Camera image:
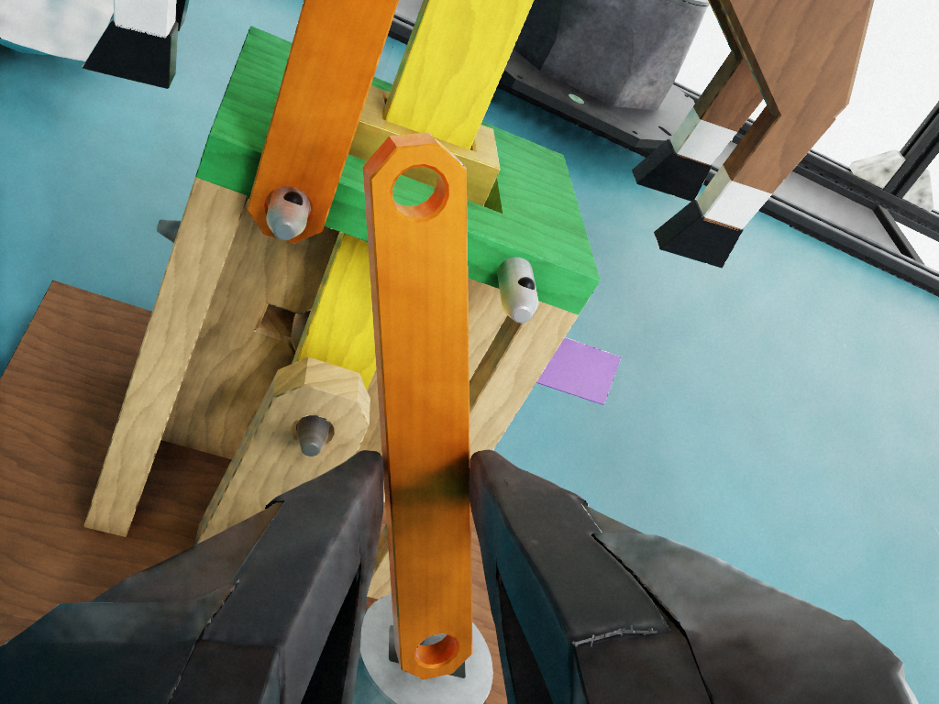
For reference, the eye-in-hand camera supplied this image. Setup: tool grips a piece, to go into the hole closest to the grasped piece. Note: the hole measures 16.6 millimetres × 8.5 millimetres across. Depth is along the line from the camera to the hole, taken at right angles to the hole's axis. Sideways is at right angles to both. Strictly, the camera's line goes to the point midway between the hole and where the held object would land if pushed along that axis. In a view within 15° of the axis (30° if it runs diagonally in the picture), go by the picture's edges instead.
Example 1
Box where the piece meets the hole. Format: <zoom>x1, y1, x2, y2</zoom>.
<zoom>300, 354, 650, 704</zoom>
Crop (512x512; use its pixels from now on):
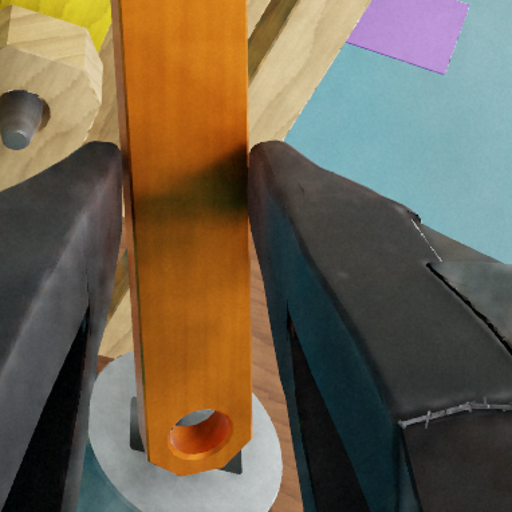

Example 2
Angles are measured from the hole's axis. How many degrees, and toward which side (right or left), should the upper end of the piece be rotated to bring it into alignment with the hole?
25.7° to the right

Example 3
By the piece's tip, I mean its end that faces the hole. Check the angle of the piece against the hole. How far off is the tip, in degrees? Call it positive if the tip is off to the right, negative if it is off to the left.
+25.7°

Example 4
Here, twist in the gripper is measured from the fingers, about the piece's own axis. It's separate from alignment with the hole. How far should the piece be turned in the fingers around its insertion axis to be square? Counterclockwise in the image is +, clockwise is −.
-14.4°

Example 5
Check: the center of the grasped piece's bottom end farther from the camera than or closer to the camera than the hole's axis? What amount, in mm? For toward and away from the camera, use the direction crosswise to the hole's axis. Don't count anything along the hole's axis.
Closer, 5.1 mm

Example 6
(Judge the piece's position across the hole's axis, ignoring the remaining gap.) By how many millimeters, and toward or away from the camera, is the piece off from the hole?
5.1 mm toward the camera.

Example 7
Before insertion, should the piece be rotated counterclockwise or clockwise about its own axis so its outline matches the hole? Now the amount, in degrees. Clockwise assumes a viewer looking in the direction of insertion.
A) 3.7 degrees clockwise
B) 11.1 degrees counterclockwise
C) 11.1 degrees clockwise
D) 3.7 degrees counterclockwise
C

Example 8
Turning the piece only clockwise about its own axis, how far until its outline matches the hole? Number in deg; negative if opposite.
11.1
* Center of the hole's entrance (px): (186, 435)
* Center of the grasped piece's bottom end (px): (196, 456)
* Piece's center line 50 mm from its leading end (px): (184, 146)
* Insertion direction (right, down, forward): [-0.42, 0.74, 0.53]
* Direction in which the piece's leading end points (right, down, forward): [0.01, 0.87, 0.49]
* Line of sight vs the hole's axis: 41.9 degrees
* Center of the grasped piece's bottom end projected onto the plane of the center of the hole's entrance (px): (185, 471)
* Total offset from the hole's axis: 5.8 mm
